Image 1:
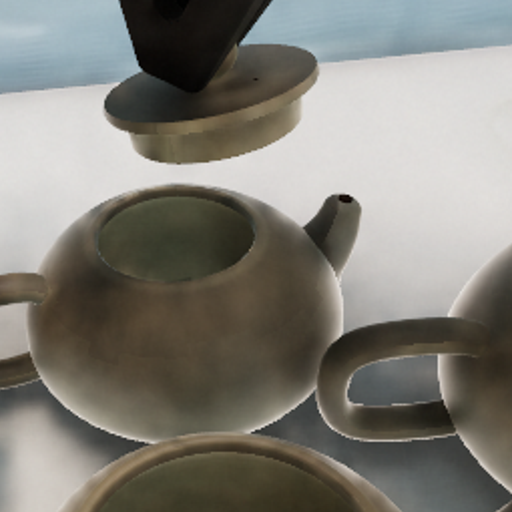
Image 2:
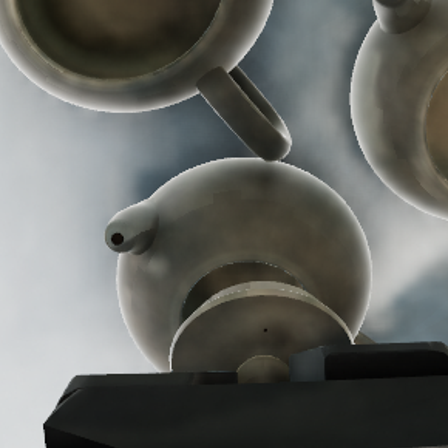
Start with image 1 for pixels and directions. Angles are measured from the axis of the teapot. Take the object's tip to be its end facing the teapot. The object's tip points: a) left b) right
b
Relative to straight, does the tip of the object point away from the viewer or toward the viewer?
toward
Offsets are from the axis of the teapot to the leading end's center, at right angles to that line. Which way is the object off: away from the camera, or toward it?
toward
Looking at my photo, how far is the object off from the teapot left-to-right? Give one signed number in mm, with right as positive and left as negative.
+11.0 mm
